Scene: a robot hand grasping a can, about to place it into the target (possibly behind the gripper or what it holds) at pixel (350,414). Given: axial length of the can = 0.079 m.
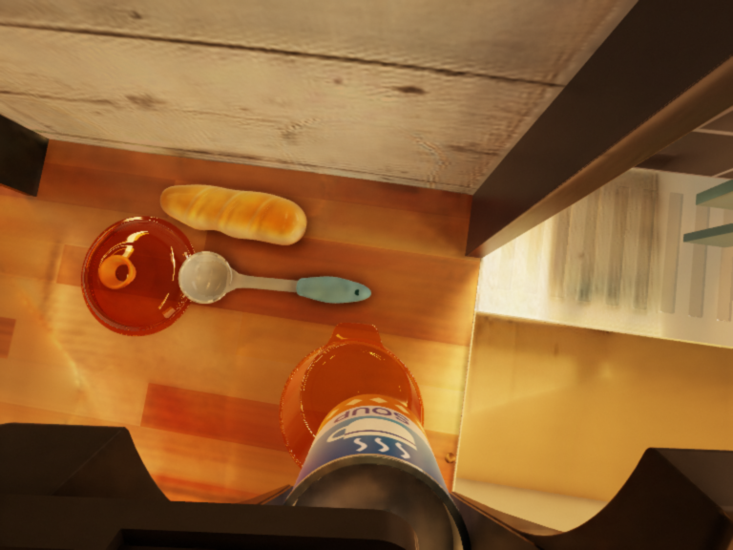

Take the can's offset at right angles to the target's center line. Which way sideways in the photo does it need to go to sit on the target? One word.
left
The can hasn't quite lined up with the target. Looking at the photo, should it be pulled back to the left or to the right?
It should be pulled back to the left.
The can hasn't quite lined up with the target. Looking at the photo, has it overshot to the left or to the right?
It has overshot to the right.
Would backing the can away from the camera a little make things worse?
Yes
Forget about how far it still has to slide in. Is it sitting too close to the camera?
No
